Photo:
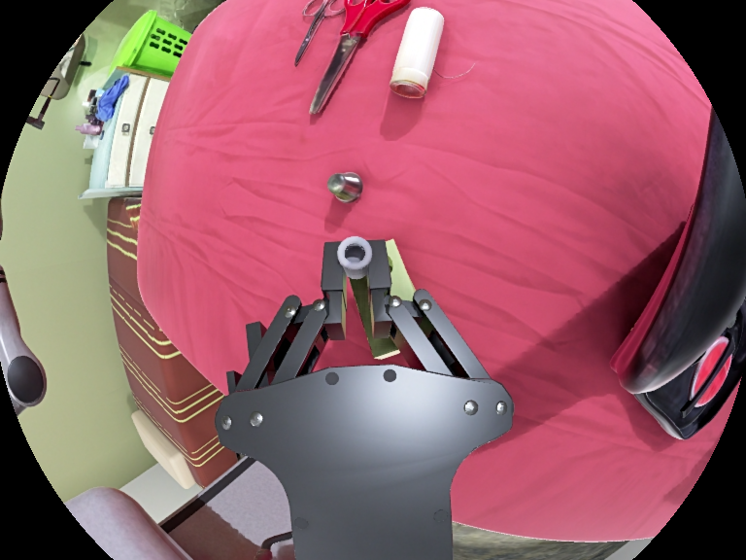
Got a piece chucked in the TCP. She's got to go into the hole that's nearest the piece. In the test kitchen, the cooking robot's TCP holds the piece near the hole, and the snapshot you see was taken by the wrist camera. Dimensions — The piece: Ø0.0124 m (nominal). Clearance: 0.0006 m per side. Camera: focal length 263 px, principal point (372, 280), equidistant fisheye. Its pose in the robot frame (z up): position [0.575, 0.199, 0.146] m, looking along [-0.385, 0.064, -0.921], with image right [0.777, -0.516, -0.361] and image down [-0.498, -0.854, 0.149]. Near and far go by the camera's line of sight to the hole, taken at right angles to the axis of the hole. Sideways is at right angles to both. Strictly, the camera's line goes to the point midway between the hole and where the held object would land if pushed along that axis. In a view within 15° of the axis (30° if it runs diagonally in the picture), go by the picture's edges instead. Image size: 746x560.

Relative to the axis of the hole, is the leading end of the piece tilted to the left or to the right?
Left
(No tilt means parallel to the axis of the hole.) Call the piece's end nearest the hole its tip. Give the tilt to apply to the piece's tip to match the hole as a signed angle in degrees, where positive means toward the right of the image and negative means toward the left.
+6°
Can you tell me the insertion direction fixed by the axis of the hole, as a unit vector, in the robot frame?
[-0.39, -0.29, -0.87]
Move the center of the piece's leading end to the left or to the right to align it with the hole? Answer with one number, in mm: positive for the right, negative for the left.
9
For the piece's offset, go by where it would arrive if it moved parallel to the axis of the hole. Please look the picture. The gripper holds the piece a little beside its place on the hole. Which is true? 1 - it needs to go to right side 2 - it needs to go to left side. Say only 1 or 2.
1
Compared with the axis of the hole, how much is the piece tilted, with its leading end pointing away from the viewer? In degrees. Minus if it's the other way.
15
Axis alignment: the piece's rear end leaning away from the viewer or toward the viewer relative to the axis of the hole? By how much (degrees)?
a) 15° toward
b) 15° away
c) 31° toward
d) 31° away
a
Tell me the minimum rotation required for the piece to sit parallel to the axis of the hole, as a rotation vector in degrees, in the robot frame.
[-14, -4, 8]
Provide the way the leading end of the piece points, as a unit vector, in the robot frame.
[-0.48, -0.02, -0.88]
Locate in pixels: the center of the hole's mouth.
(378, 266)
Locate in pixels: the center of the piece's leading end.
(356, 265)
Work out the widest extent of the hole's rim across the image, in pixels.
30 px
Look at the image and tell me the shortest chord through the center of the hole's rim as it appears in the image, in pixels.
27 px
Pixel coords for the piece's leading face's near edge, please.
(361, 278)
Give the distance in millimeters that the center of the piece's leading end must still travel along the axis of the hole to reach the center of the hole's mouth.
5 mm
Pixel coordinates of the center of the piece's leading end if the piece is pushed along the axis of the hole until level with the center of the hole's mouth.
(358, 269)
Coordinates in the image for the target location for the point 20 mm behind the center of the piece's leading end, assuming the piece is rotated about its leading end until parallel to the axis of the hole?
(344, 246)
